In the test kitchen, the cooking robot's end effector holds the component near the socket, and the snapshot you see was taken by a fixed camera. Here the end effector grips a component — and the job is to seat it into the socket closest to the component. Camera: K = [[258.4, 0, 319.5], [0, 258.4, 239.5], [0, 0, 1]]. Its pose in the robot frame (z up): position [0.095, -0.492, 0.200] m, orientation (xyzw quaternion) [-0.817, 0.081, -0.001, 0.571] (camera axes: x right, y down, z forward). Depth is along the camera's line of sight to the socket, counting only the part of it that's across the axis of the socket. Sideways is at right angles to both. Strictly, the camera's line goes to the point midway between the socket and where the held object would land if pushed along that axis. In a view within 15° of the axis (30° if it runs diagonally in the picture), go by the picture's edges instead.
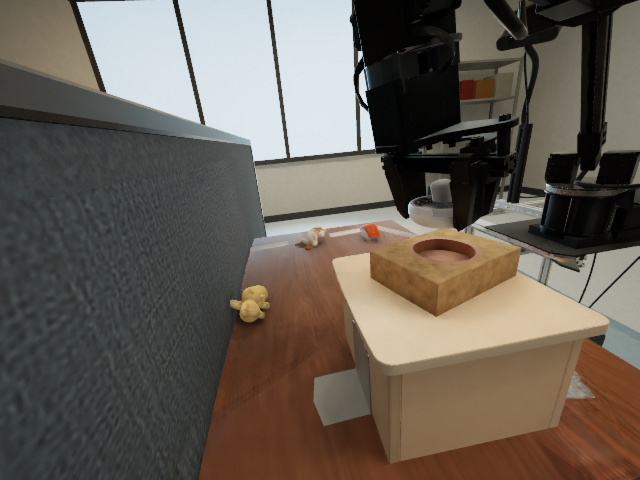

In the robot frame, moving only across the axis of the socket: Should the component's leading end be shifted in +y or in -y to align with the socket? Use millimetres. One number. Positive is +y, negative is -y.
10.7
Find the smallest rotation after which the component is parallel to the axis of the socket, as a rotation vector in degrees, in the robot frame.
[0, 1, 0]
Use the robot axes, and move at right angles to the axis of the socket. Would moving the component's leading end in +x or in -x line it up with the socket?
+x
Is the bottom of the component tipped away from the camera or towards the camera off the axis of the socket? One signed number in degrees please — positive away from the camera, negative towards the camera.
1
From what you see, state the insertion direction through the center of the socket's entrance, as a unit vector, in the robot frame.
[0.00, 0.00, -1.00]
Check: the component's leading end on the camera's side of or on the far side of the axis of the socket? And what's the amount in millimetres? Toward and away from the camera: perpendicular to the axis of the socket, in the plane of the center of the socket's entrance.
camera's side, 14.9 mm
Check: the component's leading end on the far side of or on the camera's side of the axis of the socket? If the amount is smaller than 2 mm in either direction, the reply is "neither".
camera's side
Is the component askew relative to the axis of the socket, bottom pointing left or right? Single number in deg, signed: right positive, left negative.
1
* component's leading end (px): (440,222)
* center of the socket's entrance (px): (443,249)
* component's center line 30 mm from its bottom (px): (442,183)
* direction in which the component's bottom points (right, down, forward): [0.11, 0.93, 0.35]
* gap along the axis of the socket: 27.6 mm
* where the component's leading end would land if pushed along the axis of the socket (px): (438,255)
